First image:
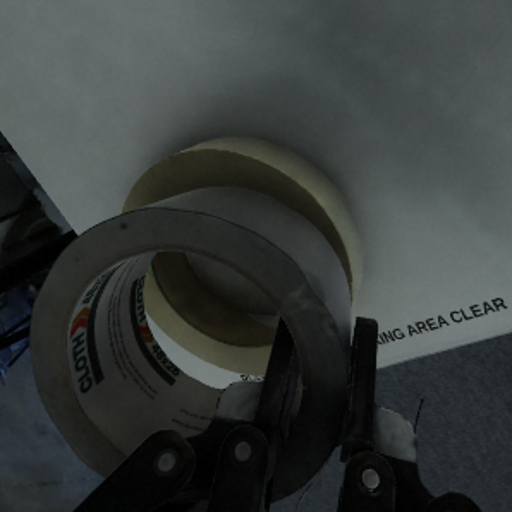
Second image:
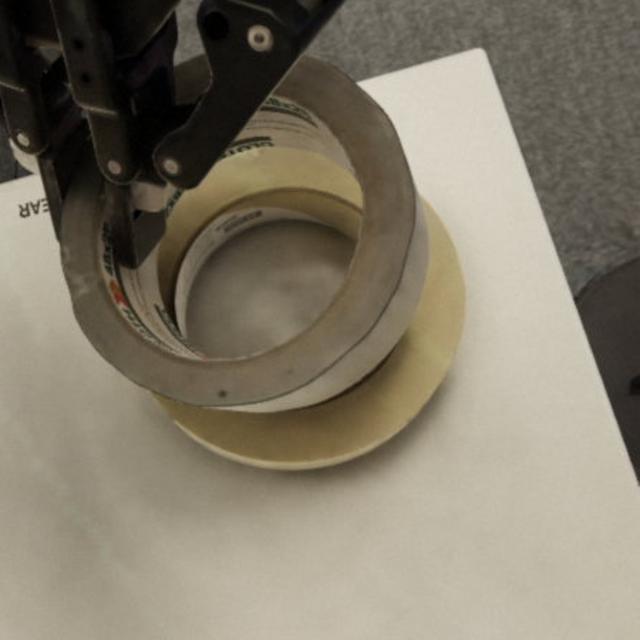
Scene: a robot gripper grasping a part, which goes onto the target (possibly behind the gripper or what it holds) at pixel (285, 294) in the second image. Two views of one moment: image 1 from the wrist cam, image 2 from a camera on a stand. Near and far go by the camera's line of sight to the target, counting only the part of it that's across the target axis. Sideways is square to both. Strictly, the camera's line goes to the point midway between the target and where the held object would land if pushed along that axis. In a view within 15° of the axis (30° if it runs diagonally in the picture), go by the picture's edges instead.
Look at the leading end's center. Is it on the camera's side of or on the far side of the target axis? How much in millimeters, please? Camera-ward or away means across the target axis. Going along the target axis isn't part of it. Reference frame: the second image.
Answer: Far side, 8 mm

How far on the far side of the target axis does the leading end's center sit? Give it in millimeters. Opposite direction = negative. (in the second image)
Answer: 8
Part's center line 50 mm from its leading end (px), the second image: (218, 224)
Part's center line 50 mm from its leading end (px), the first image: (177, 373)
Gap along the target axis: 16 mm
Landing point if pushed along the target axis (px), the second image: (266, 275)
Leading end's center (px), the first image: (228, 306)
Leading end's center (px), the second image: (264, 259)
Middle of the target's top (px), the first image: (225, 275)
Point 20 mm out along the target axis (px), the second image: (284, 275)

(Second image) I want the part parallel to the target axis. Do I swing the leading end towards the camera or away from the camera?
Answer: Towards
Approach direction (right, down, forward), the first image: [0.31, -0.36, 0.88]
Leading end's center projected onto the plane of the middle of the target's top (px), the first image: (243, 286)
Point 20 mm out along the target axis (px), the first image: (204, 299)
